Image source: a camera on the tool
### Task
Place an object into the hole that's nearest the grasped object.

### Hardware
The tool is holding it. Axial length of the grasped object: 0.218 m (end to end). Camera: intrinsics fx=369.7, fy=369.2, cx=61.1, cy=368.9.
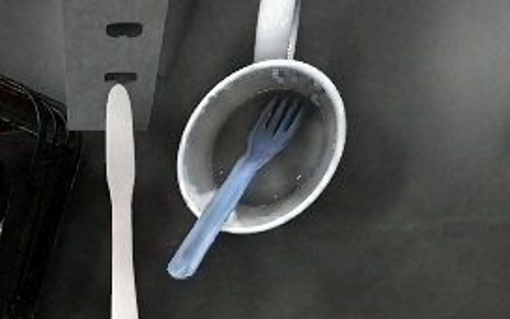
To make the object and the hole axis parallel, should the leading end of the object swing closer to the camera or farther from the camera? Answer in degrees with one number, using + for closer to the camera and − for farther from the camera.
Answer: -1

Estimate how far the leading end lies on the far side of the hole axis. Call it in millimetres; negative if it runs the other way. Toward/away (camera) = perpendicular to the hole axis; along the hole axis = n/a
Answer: -7

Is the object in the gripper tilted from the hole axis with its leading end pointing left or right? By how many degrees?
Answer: 5 degrees left

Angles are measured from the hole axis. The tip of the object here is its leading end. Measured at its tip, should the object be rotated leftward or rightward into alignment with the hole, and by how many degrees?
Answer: Rightward, 5°
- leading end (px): [118, 85]
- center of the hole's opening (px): [120, 78]
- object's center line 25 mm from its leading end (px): [119, 118]
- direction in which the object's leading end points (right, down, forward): [0.02, -0.96, 0.29]
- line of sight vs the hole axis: 34 degrees
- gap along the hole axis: 16 mm
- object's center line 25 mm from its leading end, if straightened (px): [115, 117]
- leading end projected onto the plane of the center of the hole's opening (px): [119, 66]
